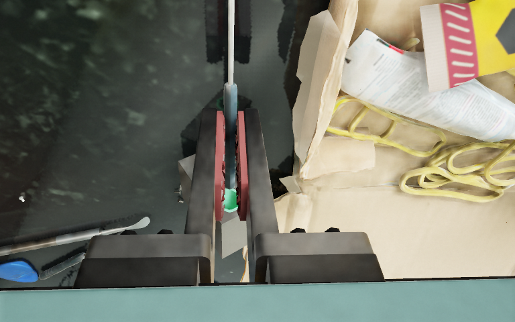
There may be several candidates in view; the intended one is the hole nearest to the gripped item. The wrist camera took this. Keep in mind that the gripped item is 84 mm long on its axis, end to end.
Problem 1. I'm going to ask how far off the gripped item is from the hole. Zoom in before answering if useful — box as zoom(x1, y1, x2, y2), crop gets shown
zoom(170, 120, 280, 230)
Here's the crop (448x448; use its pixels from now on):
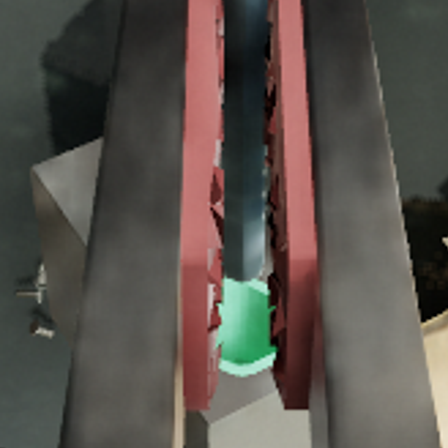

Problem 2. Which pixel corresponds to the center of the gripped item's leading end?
(241, 272)

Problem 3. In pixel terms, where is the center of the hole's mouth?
(240, 323)

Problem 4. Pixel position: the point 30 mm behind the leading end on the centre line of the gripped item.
(244, 54)

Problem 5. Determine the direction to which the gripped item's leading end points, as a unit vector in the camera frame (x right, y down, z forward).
[-0.06, 0.72, 0.69]

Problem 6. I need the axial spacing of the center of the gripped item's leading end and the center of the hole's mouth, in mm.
7.1 mm

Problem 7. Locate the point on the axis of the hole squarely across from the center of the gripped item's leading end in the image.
(240, 284)

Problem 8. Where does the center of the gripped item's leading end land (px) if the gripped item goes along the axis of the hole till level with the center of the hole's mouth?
(241, 312)

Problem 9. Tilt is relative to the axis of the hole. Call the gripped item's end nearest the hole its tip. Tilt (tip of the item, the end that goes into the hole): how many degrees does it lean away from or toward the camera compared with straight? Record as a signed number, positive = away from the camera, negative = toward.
-5°

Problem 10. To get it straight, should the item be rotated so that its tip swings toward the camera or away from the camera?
Away from the camera

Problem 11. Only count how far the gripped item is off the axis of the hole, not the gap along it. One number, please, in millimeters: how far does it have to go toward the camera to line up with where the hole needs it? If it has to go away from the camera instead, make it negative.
+1.5 mm

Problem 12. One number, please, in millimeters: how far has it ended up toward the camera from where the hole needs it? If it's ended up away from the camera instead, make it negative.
-1.5 mm
